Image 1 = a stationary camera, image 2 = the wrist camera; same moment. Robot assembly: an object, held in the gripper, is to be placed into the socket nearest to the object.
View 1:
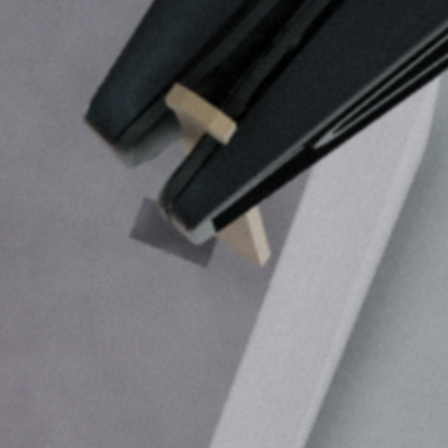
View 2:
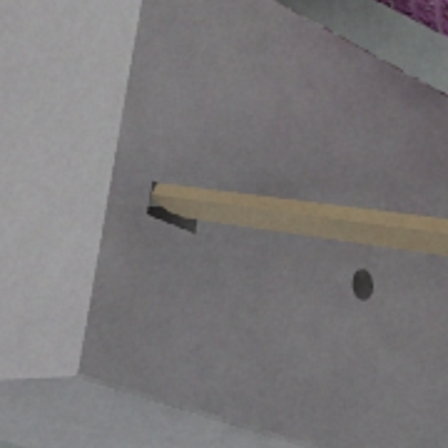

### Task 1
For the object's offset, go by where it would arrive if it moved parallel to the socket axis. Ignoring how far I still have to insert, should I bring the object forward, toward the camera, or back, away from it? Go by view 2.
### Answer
I should bring it back.

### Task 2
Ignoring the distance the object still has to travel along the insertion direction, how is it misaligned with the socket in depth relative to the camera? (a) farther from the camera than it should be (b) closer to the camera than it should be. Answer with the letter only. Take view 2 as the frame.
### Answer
b

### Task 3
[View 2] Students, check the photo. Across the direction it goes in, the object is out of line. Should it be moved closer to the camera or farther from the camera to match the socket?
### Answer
Farther

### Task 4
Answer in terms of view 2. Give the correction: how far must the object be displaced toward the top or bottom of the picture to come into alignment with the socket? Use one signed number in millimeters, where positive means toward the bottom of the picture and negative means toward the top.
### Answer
+1.0 mm

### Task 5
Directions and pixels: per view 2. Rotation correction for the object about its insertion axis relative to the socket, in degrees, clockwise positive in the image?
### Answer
-13

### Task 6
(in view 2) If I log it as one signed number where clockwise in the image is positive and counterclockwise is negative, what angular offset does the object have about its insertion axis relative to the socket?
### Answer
13°

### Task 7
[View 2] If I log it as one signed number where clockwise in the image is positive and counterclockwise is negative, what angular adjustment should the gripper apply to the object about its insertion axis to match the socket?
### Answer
-13°

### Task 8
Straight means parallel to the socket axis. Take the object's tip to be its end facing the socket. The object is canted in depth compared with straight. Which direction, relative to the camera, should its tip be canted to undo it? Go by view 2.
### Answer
Toward the camera

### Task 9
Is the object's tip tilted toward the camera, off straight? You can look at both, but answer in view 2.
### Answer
No.

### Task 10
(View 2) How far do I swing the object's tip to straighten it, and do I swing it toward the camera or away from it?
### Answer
10°, toward the camera

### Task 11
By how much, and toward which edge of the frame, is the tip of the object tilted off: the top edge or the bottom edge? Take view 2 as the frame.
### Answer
9° toward the top edge

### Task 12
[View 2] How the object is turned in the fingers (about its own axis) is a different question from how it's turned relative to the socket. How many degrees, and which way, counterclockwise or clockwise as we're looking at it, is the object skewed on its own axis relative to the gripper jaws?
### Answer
9 degrees counterclockwise

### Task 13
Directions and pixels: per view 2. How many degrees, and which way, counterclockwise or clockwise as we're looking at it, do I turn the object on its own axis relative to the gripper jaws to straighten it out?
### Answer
9 degrees clockwise

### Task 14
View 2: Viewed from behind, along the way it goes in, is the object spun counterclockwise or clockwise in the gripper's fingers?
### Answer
counterclockwise
